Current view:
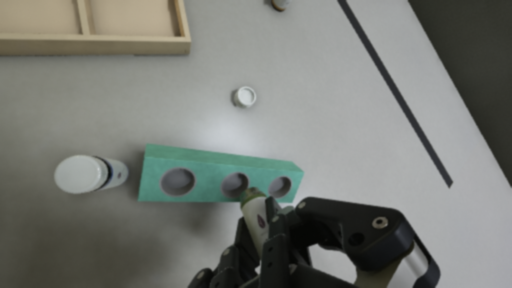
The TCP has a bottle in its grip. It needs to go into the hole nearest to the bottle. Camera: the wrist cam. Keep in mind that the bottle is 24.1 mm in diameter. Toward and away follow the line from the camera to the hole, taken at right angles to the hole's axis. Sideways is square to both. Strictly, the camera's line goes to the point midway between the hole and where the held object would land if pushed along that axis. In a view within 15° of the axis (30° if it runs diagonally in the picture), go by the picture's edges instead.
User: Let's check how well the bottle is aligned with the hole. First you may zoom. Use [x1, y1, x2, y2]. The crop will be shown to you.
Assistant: [190, 140, 290, 240]
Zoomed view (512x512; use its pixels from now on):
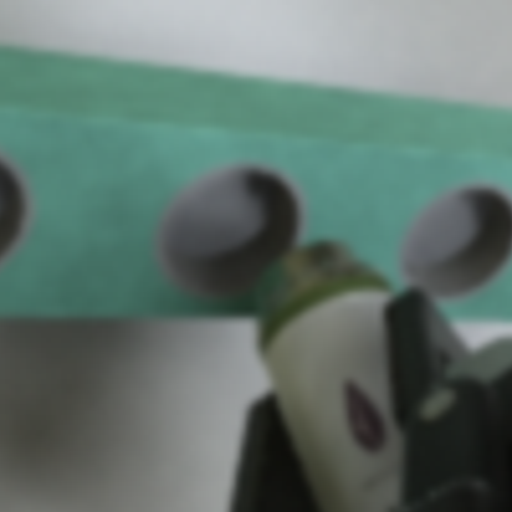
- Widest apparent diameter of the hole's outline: 144 px
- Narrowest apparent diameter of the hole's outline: 111 px
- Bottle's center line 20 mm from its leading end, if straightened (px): (352, 351)
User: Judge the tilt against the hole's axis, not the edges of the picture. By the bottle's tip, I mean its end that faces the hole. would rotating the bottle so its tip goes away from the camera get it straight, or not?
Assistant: yes
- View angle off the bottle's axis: 59.9°
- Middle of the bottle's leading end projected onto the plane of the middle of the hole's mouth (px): (282, 235)
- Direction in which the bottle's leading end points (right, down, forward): [-0.38, -0.65, 0.66]
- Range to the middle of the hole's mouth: 18.9 cm
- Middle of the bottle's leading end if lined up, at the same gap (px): (254, 272)
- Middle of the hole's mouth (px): (233, 231)
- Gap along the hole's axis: 12.2 mm
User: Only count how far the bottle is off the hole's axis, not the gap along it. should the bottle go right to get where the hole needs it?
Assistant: no
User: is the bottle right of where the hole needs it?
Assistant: yes
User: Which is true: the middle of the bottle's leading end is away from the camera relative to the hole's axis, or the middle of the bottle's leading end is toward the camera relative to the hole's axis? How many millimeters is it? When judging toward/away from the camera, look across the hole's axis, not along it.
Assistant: 6.5 mm away
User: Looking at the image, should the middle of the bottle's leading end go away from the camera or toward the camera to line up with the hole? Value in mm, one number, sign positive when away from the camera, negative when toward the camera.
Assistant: -6.5
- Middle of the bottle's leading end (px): (306, 275)
